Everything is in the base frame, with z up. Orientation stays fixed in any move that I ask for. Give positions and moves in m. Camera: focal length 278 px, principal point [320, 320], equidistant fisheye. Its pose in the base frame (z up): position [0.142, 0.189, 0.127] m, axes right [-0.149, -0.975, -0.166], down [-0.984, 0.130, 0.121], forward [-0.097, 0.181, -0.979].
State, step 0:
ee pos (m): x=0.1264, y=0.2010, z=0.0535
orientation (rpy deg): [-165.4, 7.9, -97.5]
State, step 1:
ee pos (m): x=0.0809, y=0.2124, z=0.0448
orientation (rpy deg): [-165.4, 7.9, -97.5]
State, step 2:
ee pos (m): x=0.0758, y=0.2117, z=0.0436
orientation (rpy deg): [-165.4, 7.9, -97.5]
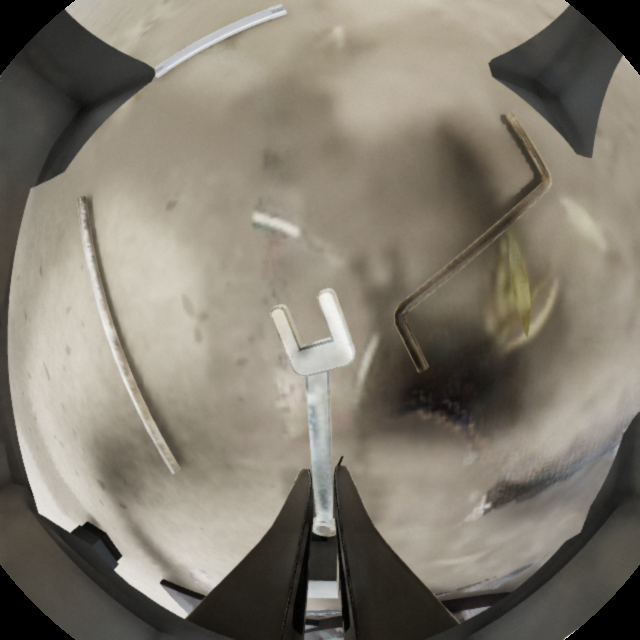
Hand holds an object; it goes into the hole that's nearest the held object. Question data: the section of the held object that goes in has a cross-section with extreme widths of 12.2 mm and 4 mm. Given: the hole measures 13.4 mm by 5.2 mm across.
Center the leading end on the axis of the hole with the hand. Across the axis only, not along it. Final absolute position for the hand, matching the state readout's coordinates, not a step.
x=0.0763, y=0.2174, z=0.0446
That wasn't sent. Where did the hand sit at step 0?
x=0.1264, y=0.2010, z=0.0535
